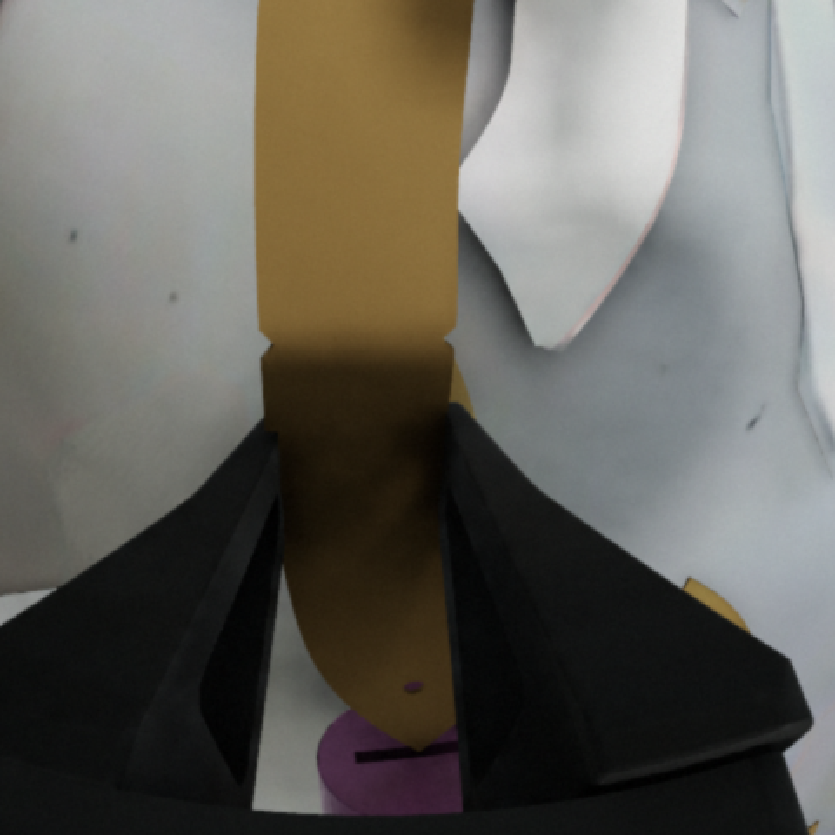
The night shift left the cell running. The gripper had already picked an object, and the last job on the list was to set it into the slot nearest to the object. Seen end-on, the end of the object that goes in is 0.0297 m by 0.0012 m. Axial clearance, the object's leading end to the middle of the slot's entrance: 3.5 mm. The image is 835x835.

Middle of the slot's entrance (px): (420, 751)
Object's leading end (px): (418, 750)
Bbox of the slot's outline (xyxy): [354, 736, 486, 763]
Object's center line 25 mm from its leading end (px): (425, 697)
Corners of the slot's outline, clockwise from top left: (354, 751), (482, 736), (486, 747), (355, 763)
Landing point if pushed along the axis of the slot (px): (418, 758)

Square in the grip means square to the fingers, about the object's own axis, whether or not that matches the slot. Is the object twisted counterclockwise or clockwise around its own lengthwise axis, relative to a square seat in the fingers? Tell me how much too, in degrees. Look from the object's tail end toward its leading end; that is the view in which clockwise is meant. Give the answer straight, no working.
7.1 deg counterclockwise

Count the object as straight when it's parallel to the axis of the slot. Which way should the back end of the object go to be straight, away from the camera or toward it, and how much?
Away from the camera, 11.1 degrees.

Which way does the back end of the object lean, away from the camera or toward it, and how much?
Toward the camera, 11.1 degrees.

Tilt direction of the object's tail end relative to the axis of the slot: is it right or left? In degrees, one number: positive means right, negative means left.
2.5

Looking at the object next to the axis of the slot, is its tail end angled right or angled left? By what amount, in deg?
2.5 deg right

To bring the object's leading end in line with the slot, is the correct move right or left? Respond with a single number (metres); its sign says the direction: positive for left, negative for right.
-0.0005

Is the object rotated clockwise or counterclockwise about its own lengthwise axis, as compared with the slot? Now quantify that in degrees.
0.7 deg counterclockwise

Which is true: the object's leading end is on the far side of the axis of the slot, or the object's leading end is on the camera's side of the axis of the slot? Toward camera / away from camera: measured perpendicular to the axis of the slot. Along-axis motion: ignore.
Camera's side

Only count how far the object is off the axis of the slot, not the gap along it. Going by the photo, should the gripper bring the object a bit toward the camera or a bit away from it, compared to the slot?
A bit away from the camera, 2.8 mm.
